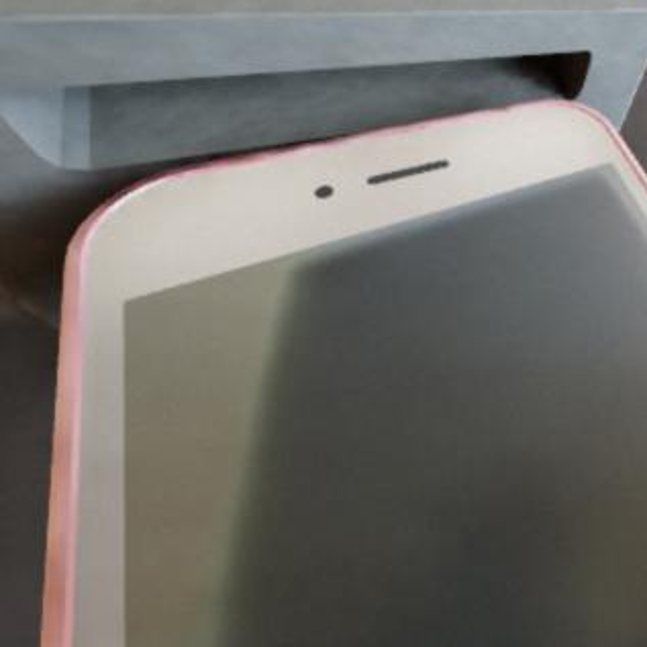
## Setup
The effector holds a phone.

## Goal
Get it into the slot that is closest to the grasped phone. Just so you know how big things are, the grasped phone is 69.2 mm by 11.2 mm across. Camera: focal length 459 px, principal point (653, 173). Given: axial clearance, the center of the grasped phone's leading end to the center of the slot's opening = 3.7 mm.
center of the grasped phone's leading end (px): (396, 145)
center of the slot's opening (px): (384, 99)
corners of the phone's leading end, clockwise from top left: (128, 171), (563, 91), (557, 130), (172, 218)
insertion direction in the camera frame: [-0.50, -0.76, 0.42]
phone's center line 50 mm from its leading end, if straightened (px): (510, 456)
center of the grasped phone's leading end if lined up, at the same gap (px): (390, 116)

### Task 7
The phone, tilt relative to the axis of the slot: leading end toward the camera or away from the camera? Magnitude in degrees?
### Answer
away, 1°

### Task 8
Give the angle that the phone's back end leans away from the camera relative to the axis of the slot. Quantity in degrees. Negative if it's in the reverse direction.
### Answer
-1

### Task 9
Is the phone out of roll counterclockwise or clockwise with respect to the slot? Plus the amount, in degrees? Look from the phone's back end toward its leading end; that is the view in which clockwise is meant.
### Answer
counterclockwise, 4°

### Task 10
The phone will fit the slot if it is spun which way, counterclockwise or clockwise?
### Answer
clockwise

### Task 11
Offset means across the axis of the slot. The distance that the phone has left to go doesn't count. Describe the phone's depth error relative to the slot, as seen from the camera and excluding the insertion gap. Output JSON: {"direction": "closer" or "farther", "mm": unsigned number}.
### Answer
{"direction": "farther", "mm": 6.9}

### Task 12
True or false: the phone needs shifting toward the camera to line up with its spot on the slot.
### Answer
True
